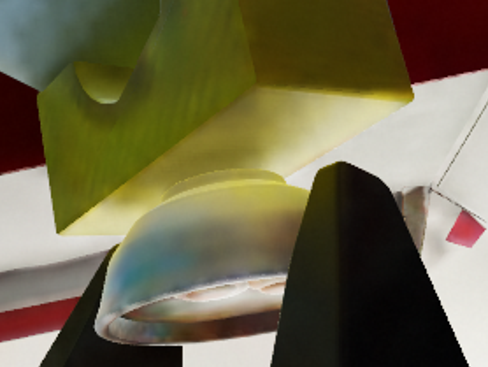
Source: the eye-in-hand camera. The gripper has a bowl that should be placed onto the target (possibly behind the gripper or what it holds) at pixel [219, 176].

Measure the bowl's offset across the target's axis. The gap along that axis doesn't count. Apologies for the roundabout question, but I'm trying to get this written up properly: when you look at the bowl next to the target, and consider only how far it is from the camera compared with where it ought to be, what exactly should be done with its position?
Move it farther from the camera
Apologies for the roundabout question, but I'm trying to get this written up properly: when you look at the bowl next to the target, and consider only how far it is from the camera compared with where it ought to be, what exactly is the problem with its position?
It's too close to the camera
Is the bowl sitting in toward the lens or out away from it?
in
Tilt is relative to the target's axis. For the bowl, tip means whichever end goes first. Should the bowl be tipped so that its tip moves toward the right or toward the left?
Its tip should move toward the left.
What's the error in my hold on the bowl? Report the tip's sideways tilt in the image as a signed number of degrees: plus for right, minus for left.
3°
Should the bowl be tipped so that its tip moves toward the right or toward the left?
Its tip should move toward the left.
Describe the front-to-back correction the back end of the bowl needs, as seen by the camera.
Leaning away from the camera
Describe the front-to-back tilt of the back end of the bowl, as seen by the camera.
Leaning toward the camera
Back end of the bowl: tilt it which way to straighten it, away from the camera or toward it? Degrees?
Away from the camera, 2°
